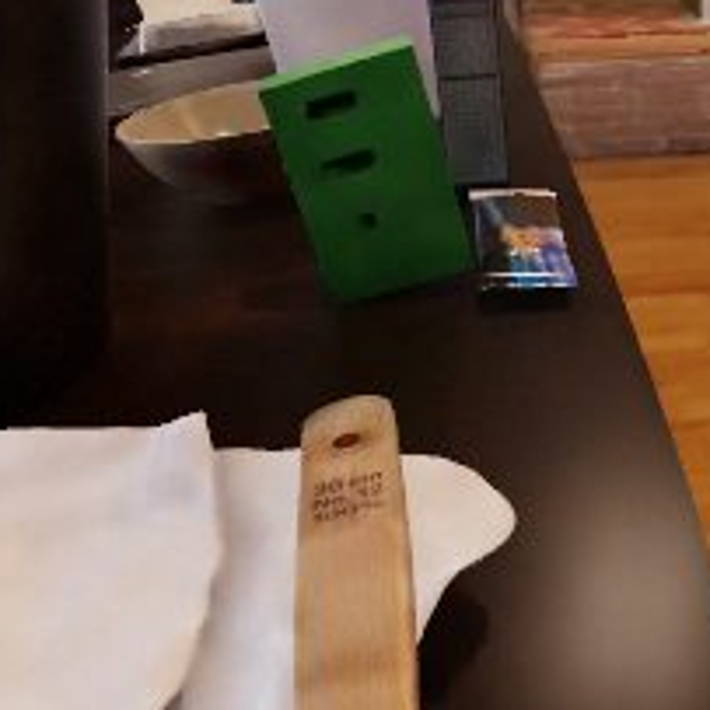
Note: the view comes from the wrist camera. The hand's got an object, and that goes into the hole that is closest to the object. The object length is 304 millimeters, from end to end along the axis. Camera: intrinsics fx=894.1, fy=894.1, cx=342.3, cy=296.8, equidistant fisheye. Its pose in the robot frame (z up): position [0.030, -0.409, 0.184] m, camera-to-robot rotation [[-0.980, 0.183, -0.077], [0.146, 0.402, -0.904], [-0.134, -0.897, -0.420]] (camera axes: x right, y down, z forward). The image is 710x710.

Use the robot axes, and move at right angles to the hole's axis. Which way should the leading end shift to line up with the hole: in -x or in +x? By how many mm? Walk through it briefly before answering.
Move right ≈ 2.9 mm, along [-0.99, 0.14, -0.10]
Move away from the camera ≈ -3.1 mm, along [0.10, -0.01, -1.00]
x: 2.9 × -0.99 + -3.1 × 0.1 = -3.2 mm
Answer: -x, 3.2 mm
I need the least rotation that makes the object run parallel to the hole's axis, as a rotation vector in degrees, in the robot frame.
[-4, 1, -1]
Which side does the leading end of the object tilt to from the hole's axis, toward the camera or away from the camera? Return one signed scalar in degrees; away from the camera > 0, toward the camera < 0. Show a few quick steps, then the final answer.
If it were straight, the object would be seen about 32° from end-on
It's seen about 28° from end-on
Its rear end leans 32 - 28 = 4° toward the camera, so its leading end points away from the camera
Answer: 4
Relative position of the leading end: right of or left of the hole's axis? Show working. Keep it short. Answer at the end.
Leading end at [348, 410], hole at [348, 164]
Gap along the axis ≈ 199.7 mm
Pushed straight in, it lands at [342, 171]
Its miss has a component of 6.4 px left
Scale that way ≈ 2.22 px/mm
Offset = 6.4 / 2.22 = 2.9 mm
Answer: Left
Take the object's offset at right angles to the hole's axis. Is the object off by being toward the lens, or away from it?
Away from the lens, 3.1 mm.
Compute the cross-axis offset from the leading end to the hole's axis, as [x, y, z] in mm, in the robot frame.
[-3.1, 0.4, 2.8]
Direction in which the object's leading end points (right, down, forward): [-0.01, -0.36, 0.93]
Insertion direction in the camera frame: [-0.01, -0.42, 0.91]
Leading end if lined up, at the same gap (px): [359, 399]
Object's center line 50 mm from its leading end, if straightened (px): [351, 543]
